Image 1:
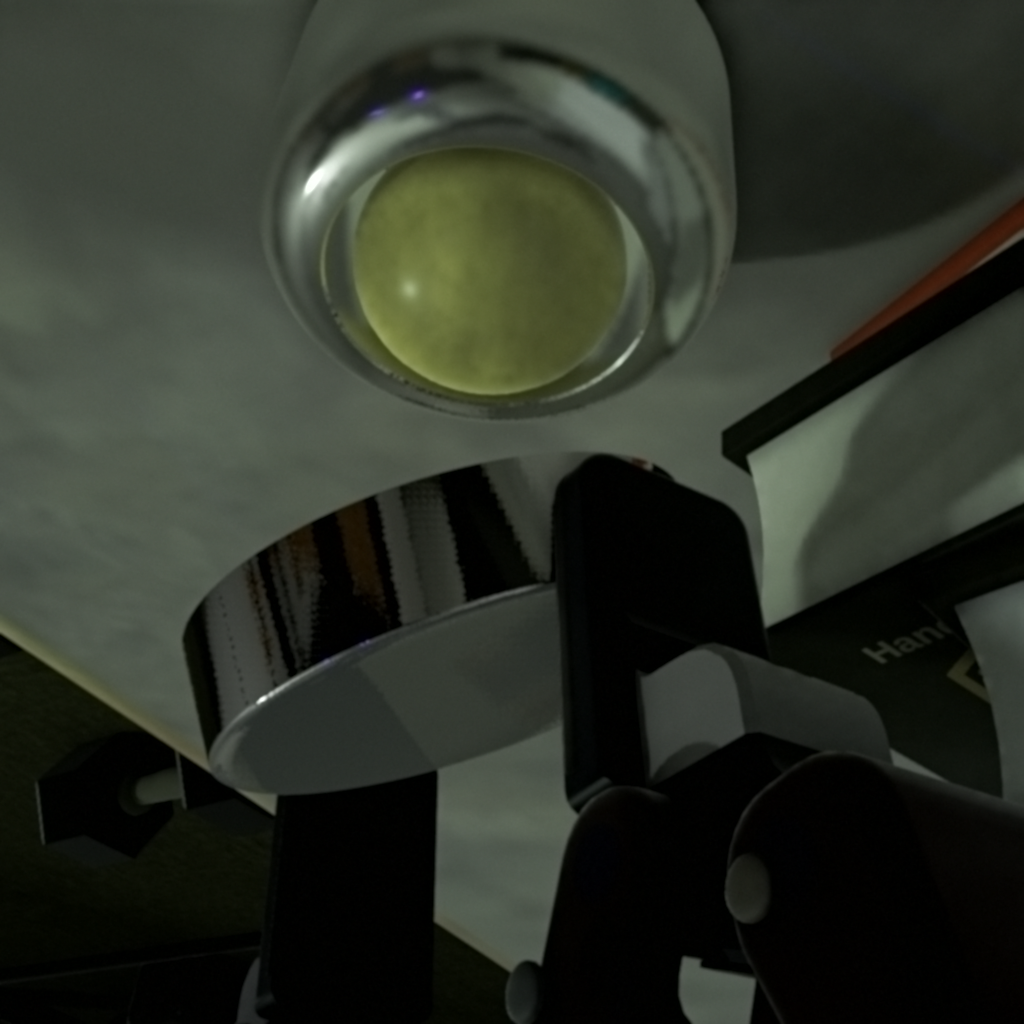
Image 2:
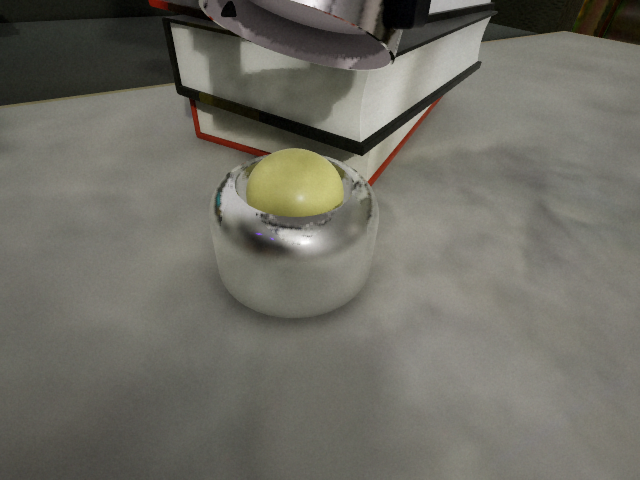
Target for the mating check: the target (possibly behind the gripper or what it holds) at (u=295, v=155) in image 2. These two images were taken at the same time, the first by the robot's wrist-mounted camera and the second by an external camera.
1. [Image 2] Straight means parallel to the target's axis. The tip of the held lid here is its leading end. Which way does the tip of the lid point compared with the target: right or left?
Left

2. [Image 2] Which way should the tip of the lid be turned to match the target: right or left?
Right

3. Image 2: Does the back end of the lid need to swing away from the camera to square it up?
No

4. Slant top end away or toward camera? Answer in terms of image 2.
toward

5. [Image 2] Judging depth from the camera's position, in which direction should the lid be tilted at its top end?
Toward the camera's position

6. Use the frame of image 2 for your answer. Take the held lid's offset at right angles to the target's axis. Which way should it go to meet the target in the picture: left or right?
Left

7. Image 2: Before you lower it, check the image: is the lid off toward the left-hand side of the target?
No
